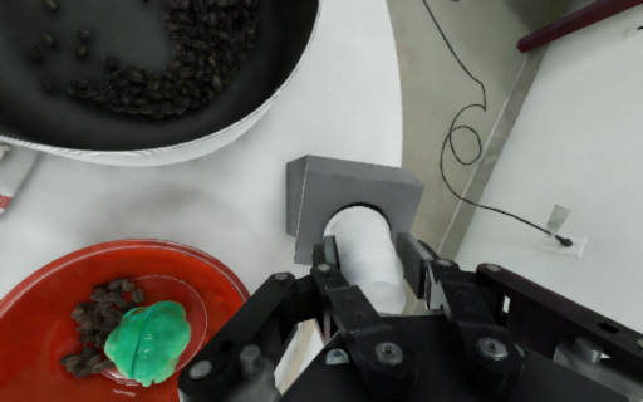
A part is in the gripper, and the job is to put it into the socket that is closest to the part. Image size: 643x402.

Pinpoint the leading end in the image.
(356, 236)
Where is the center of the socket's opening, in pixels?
(358, 232)
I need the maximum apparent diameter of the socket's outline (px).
67 px
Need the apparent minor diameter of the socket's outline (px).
57 px
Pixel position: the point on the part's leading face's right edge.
(388, 227)
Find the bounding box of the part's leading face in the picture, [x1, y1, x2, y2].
[323, 206, 389, 264]
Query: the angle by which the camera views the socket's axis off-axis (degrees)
32.3 deg
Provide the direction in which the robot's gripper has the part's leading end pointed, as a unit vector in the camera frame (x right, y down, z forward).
[-0.04, -0.36, 0.93]
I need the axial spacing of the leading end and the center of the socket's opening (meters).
0.0026 m
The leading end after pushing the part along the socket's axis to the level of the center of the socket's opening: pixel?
(355, 234)
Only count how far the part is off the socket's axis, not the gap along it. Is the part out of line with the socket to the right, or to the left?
left
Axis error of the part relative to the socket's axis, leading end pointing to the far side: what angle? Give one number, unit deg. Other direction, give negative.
3.6
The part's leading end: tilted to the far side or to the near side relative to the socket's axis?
Far side
